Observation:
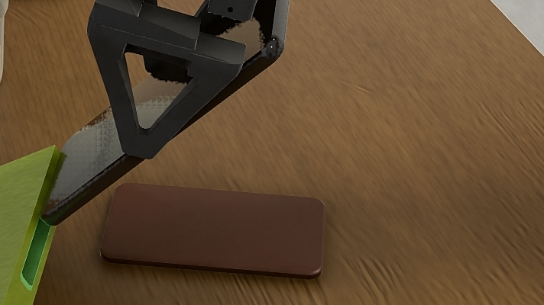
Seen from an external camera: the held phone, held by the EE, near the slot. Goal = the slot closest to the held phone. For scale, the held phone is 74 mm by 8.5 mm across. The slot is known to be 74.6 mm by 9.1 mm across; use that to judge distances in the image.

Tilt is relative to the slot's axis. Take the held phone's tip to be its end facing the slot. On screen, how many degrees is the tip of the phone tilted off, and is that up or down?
14.1°, down

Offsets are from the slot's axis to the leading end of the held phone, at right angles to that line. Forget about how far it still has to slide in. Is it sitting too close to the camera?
No

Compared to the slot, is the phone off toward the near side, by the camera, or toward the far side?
Toward the far side, 28.8 mm.

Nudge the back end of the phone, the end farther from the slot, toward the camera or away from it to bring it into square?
Away from it

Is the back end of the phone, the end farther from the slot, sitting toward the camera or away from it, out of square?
Toward the camera

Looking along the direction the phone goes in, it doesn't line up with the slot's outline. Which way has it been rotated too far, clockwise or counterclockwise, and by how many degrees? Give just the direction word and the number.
clockwise 1.6

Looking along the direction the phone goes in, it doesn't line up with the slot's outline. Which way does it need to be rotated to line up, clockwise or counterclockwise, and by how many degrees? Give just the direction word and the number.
counterclockwise 1.6

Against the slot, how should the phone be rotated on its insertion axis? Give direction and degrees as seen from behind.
Anticlockwise 1.6°

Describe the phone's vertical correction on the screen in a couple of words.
Move it down

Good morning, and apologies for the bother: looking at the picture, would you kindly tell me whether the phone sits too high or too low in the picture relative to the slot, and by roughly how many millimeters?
Too high, by 19.2 mm

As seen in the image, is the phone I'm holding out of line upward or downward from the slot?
upward
